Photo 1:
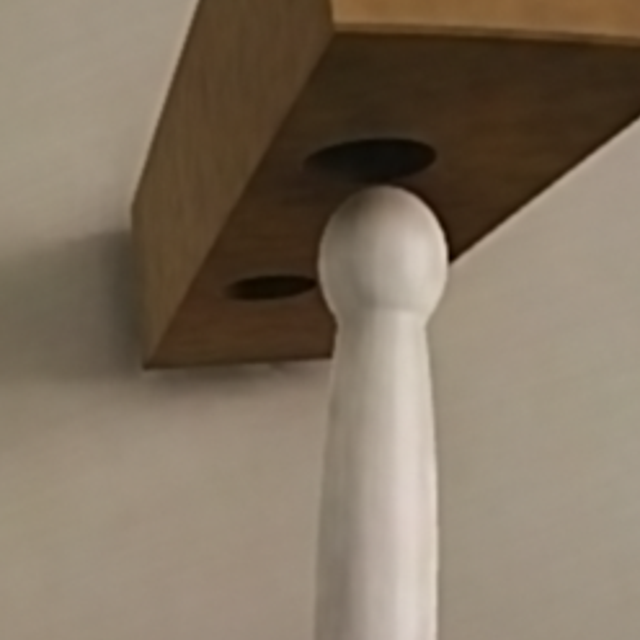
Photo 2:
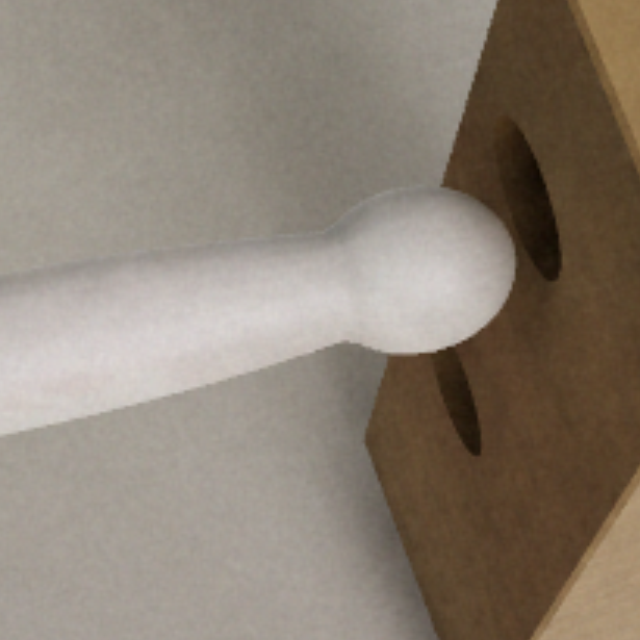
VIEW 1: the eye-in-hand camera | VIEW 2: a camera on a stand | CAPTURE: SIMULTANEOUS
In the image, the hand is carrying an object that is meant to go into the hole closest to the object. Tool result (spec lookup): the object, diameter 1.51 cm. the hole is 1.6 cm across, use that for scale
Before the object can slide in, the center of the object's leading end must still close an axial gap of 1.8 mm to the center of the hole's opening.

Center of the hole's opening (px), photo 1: (368, 162)
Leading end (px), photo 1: (384, 188)
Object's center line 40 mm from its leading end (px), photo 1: (376, 521)
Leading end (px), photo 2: (513, 249)
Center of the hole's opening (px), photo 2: (526, 197)
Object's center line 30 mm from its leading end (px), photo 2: (191, 314)
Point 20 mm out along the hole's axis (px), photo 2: (319, 264)
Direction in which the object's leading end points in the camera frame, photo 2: [0.97, -0.19, 0.15]
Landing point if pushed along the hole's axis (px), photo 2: (532, 243)
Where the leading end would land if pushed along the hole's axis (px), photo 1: (382, 174)
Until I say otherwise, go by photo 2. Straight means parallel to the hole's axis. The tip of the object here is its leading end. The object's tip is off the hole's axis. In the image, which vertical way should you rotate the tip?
Up
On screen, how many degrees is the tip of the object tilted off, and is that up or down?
6°, down
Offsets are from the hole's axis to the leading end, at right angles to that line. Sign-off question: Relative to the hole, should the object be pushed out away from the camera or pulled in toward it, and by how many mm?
In toward the camera, 3.4 mm
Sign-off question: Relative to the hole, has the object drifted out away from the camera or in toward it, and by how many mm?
Out away from the camera, 3.4 mm
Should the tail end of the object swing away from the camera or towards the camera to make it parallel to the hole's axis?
Towards
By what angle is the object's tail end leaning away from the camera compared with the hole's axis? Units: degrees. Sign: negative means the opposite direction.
4
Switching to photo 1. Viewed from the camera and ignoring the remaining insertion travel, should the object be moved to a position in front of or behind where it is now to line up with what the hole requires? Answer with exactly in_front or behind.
in_front
